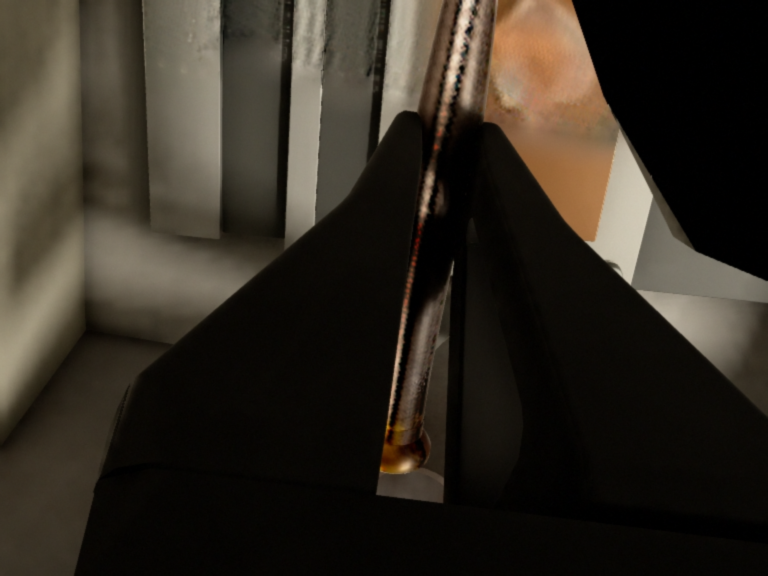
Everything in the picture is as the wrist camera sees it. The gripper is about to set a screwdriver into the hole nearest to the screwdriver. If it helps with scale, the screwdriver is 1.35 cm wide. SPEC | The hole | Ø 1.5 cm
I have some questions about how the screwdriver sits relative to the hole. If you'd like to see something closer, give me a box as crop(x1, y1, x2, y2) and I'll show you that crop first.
crop(190, 196, 570, 576)
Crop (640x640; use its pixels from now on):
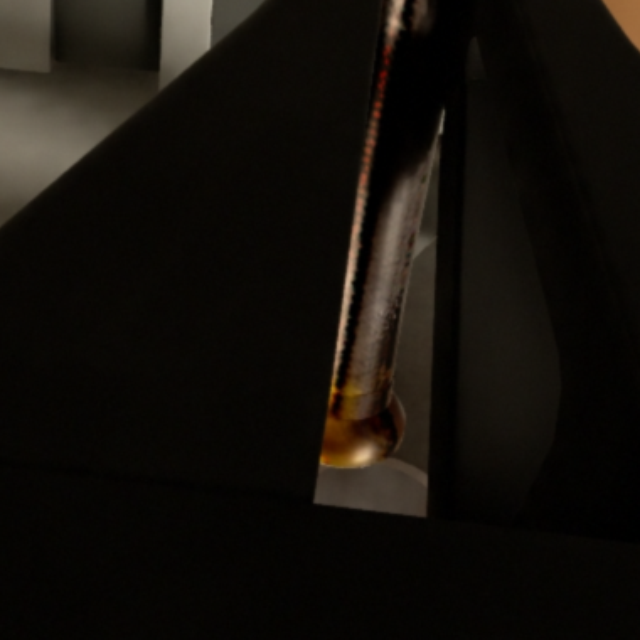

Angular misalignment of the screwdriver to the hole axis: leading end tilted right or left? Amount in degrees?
0°

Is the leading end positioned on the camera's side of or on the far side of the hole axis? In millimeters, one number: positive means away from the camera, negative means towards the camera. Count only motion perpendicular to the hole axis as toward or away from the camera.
+3.7

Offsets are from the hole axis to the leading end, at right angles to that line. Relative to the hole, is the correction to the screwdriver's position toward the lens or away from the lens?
Toward the lens

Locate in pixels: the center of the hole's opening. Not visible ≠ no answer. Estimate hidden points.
(372, 510)

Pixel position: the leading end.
(337, 434)

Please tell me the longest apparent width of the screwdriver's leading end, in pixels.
128 px

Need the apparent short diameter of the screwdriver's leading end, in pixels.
81 px

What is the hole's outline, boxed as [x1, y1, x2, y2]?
[301, 462, 443, 561]

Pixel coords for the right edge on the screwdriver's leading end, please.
(400, 447)

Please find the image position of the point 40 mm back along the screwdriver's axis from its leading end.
(397, 95)

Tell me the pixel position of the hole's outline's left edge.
(301, 495)

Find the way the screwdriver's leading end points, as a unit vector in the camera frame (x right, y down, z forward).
[-0.14, 0.87, 0.47]

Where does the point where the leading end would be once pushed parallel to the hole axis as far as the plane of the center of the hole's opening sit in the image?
(329, 477)

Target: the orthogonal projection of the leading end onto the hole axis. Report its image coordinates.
(380, 466)
